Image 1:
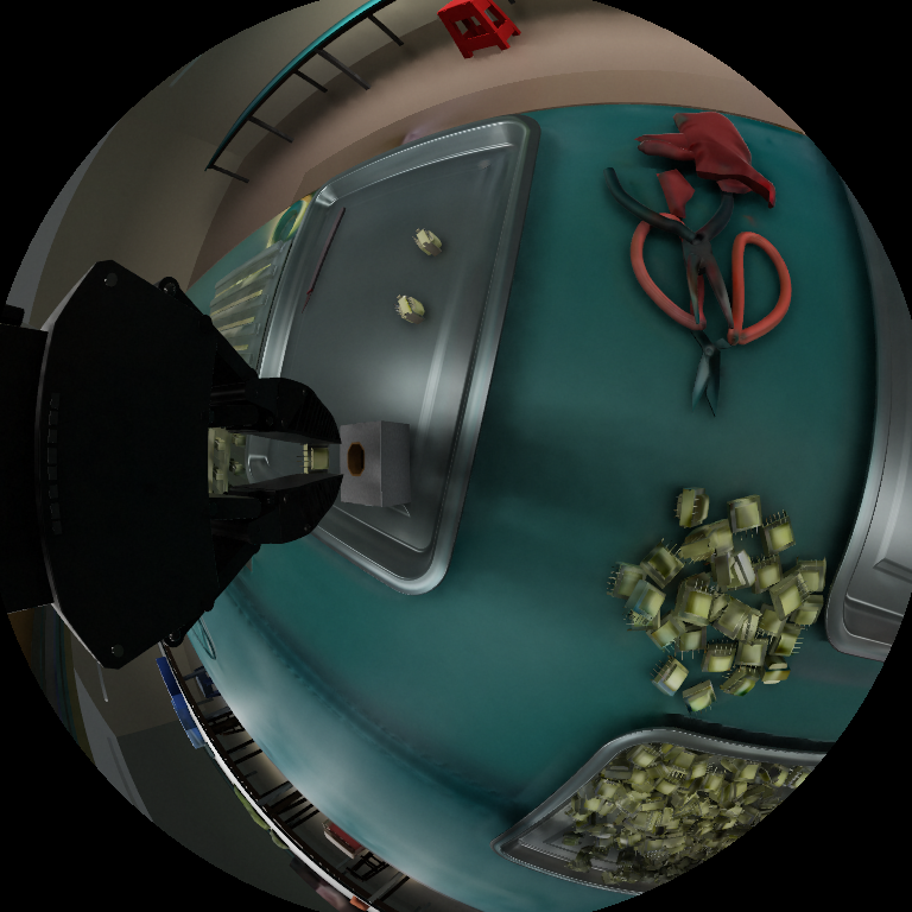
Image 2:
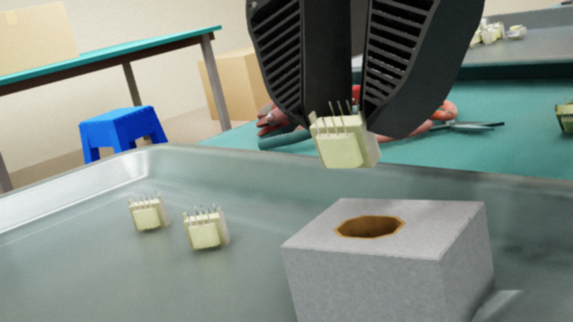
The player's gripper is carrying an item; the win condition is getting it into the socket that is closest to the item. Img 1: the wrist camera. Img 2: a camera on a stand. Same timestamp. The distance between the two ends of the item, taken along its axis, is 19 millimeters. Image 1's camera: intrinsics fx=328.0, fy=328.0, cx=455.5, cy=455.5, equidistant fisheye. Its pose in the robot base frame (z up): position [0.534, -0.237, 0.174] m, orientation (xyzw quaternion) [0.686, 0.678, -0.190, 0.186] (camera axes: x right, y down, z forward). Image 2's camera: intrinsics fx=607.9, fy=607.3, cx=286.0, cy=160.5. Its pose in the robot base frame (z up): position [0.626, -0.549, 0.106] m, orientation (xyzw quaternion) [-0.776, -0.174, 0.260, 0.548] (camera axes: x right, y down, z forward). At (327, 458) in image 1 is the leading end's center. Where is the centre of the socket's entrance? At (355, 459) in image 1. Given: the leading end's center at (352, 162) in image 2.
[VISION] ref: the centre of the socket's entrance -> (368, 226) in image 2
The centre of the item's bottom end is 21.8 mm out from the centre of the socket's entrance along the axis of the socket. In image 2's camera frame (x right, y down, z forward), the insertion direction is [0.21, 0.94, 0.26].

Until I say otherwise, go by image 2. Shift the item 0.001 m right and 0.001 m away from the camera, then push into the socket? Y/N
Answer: No. Swing the item's tail end 6° right and 11° away from the camera, pivoting on its leading end. Then make that move, and push it straight in.
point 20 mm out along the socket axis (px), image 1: (331, 459)
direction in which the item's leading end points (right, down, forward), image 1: [0.68, -0.01, 0.73]
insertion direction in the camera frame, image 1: [0.51, 0.00, 0.86]
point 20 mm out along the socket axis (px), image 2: (357, 166)
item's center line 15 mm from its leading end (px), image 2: (338, 119)
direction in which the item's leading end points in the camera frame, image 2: [0.32, 0.85, 0.42]
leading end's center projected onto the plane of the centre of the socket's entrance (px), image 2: (365, 228)
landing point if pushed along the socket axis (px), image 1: (354, 458)
